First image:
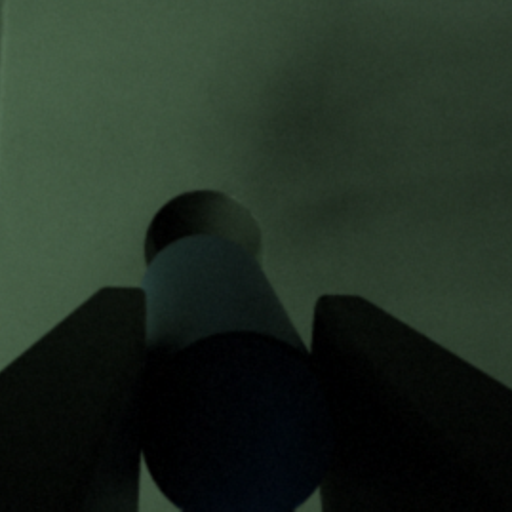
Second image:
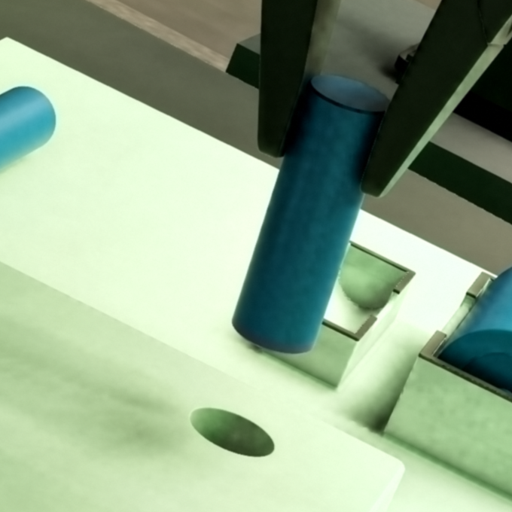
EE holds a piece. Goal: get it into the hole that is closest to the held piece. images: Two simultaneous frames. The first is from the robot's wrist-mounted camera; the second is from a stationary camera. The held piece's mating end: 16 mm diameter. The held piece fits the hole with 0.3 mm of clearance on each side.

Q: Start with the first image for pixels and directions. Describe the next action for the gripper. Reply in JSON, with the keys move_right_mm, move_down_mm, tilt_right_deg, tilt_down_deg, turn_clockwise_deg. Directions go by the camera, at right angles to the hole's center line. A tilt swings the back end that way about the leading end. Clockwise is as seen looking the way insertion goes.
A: {"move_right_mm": -0.4, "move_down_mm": -1.6, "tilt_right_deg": -5, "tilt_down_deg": 3, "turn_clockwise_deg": 0}
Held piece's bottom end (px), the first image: [204, 298]
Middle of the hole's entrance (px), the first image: [204, 249]
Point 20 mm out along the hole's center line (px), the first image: [200, 284]
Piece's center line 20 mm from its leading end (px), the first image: [214, 338]
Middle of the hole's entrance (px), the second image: [232, 431]
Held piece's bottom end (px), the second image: [272, 334]
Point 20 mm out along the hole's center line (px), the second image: [271, 340]
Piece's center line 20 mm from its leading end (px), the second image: [303, 239]
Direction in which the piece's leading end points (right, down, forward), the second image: [-0.30, 0.87, 0.39]
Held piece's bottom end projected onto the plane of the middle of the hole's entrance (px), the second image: [232, 427]
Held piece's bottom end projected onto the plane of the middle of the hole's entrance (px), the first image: [207, 260]
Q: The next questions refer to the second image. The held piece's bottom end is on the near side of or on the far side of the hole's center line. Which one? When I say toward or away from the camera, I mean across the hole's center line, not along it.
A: Far side
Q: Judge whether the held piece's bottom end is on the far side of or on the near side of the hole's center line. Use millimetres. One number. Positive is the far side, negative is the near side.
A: +2
